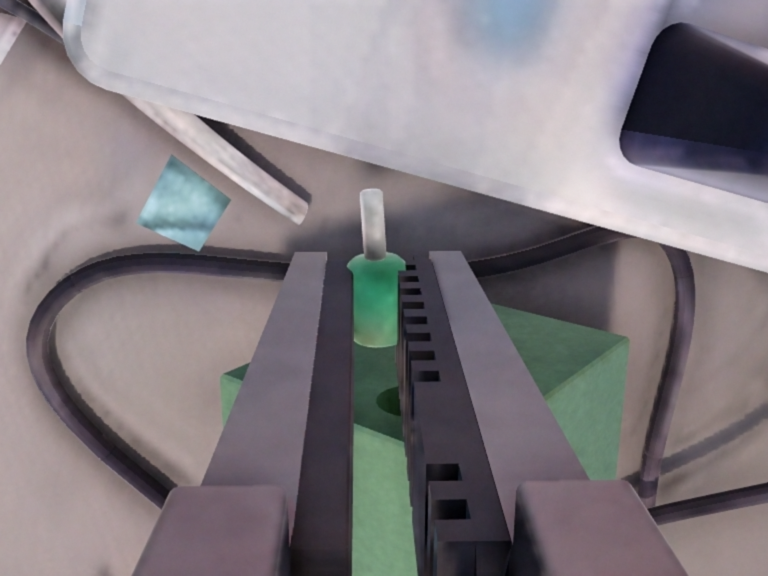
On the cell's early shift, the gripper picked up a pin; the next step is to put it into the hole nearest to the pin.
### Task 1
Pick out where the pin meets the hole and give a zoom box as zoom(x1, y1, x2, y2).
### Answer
zoom(150, 110, 580, 540)
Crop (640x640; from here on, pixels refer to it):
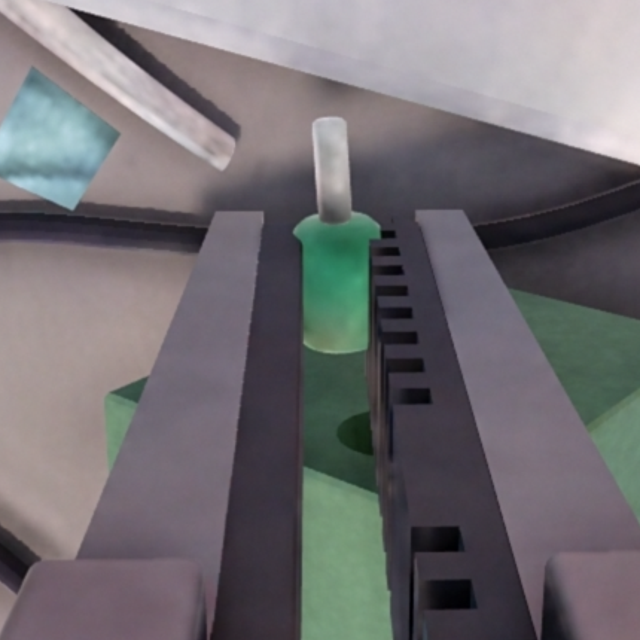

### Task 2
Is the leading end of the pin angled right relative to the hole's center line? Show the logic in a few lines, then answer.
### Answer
Leading end at (343, 338)
10 mm back along its center line: (334, 209)
If it were straight, that would be at (343, 209)
The difference has a component of 8.9 px left
At about 13.88 px/mm, that's 8.9 / 13.88 = 0.6 mm
Its back end leans asin(0.6 / 10) = 3° that way, so its leading end points right
=> Yes

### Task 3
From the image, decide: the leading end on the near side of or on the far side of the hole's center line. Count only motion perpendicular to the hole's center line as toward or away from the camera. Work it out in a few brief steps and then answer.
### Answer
Leading end at (343, 338), hole at (390, 432)
Gap along the axis ≈ 9.9 mm
Pushed straight in, it lands at (343, 458)
Its miss has a component of 26.2 px to the near side
Scale that way ≈ 5.74 px/mm
Offset = 26.2 / 5.74 = 4.6 mm
=> Near side
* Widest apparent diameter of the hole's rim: 107 px
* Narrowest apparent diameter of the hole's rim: 47 px
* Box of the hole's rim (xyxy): [336, 409, 443, 457]
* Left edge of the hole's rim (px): (336, 432)
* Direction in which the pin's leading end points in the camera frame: [0.06, 0.95, 0.32]
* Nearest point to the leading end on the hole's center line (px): (392, 317)
